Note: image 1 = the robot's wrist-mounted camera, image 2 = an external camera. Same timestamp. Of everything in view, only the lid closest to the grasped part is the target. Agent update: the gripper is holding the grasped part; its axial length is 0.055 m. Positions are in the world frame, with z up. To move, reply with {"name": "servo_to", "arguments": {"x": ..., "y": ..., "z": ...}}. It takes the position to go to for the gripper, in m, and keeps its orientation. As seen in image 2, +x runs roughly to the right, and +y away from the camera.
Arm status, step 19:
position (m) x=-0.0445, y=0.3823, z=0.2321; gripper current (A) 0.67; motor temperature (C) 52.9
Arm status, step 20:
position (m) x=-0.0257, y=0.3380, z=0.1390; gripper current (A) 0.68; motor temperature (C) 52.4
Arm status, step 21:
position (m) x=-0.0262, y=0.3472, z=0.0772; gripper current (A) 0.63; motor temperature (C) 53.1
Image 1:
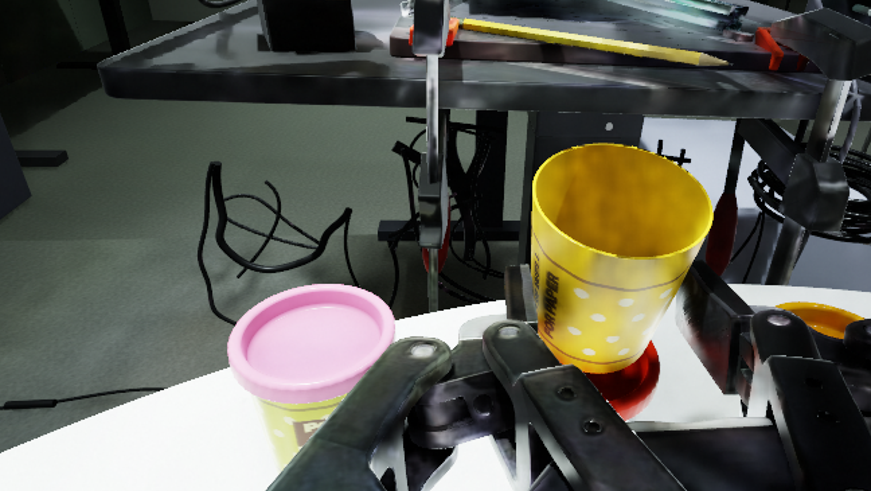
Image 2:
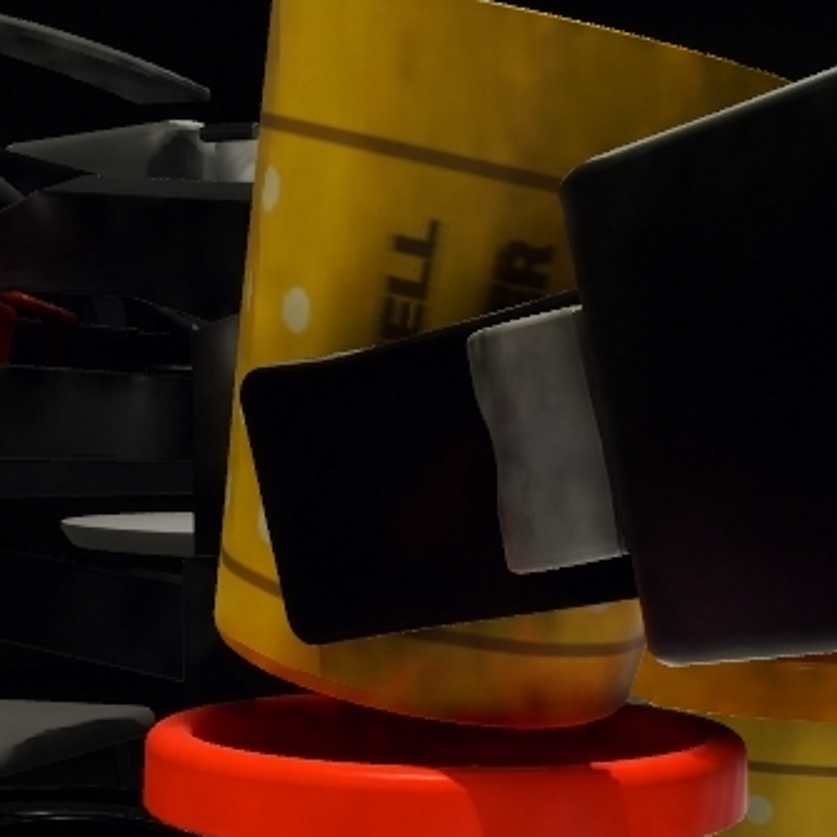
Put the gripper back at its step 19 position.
{"name": "servo_to", "arguments": {"x": -0.0445, "y": 0.3823, "z": 0.2321}}
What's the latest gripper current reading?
0.63 A
